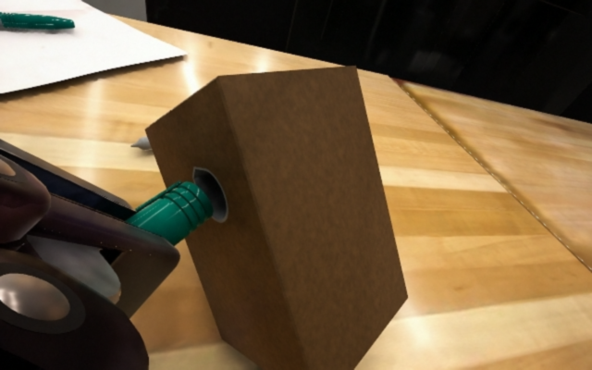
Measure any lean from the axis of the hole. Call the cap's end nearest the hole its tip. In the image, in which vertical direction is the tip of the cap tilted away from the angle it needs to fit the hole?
Up

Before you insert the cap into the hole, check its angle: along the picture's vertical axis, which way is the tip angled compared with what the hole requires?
Up

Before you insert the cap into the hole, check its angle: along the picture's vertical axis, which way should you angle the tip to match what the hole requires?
Down
